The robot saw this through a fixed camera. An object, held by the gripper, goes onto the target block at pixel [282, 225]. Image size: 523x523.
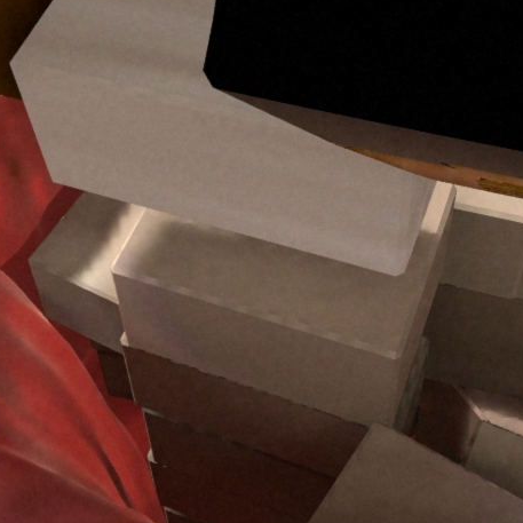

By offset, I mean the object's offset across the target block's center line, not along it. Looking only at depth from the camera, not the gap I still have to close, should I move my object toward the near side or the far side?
Toward the far side.
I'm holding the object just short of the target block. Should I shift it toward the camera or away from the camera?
I should shift it away from the camera.
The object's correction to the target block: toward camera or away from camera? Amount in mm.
Away from camera, 7.3 mm.
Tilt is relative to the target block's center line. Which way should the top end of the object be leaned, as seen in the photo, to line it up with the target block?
Right
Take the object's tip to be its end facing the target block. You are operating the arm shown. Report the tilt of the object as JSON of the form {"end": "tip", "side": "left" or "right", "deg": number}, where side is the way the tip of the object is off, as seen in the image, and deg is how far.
{"end": "tip", "side": "right", "deg": 2}
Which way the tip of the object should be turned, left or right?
It should be turned to the left.
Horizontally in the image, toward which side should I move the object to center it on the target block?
The right.
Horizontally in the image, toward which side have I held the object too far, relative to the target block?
The left.
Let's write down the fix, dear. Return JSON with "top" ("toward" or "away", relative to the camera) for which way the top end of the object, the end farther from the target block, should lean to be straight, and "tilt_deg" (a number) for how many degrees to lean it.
{"top": "away", "tilt_deg": 4}
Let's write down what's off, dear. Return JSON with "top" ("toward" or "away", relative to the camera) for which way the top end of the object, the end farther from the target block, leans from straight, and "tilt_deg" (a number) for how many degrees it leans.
{"top": "toward", "tilt_deg": 4}
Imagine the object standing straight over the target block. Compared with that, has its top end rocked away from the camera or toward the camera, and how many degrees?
Toward the camera, 4 degrees.
